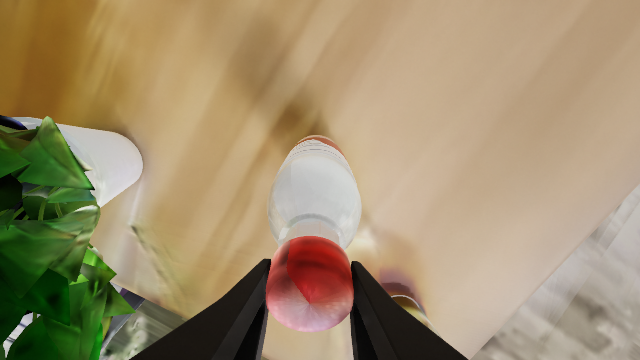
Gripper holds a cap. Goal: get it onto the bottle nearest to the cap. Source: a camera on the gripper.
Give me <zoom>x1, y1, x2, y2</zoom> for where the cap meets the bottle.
<zoom>250, 180, 380, 310</zoom>
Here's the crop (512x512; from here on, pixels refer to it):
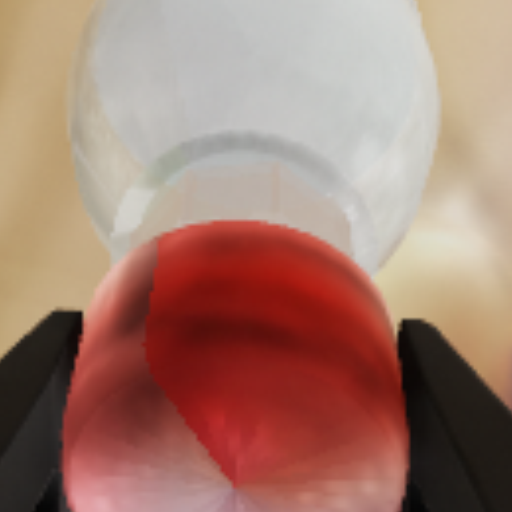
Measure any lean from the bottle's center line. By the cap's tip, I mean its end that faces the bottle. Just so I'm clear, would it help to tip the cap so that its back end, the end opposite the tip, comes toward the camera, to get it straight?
Yes
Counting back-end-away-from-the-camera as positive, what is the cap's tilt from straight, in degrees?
10 degrees
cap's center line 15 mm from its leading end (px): (236, 467)
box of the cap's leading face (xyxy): [83, 219, 396, 465]
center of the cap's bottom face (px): (240, 349)
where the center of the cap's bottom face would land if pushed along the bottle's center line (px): (241, 322)
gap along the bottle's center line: 5.2 mm
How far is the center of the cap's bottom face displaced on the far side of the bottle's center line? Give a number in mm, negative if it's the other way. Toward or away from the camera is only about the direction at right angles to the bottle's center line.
-0.2
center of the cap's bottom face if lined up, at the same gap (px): (238, 351)
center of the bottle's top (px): (239, 324)
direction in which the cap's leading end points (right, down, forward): [-0.01, -0.42, 0.91]
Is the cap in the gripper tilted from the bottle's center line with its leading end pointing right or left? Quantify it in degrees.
left, 1°
